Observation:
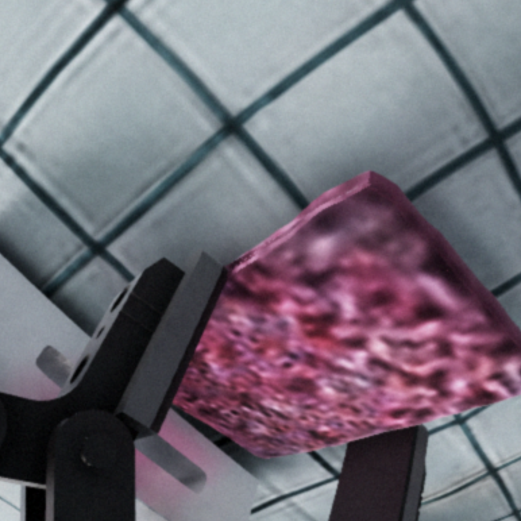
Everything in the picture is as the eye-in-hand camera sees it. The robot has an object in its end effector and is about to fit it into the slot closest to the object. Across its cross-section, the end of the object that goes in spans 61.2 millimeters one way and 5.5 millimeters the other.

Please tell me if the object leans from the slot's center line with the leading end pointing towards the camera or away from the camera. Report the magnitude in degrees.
Away, 11°

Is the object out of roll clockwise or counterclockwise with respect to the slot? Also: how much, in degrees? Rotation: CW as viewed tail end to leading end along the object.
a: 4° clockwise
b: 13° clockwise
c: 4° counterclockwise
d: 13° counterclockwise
c

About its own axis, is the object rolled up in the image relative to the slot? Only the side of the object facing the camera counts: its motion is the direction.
No

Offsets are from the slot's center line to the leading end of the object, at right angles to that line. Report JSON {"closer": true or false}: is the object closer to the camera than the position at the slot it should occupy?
{"closer": false}

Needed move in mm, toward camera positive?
21.4 mm

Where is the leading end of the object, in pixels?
(192, 410)

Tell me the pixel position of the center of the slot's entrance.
(128, 426)

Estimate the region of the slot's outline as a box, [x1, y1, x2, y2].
[36, 345, 206, 493]

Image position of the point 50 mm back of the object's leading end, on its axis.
(311, 366)

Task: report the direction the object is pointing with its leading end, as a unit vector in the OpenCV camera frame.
[-0.55, 0.35, 0.76]

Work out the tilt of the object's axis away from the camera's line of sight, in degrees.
34°

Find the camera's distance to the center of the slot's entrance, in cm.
13.6 cm

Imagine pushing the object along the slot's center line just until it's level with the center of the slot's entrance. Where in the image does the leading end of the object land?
(182, 414)
